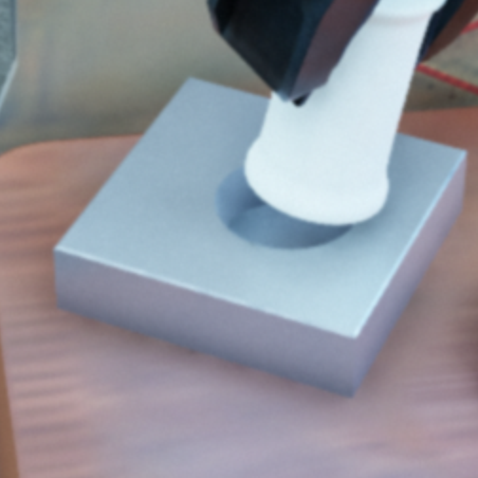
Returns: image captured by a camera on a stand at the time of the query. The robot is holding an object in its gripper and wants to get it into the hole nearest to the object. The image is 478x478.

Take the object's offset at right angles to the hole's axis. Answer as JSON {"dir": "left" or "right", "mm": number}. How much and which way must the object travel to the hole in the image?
{"dir": "left", "mm": 5.1}
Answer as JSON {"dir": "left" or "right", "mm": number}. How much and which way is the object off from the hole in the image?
{"dir": "right", "mm": 5.1}
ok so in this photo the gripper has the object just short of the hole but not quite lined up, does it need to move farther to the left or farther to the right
farther to the left
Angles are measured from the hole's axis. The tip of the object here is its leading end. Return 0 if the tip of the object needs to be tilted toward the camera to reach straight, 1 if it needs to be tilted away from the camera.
1
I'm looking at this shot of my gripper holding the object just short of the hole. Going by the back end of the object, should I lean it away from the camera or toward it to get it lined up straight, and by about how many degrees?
Toward the camera, 5°
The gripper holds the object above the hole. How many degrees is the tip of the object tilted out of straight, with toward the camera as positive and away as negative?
+5°
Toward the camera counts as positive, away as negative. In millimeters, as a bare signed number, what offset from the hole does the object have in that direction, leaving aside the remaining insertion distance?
3.6
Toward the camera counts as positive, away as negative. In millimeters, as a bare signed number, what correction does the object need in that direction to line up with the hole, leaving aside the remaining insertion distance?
-3.6
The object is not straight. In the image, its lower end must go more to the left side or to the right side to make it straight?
right
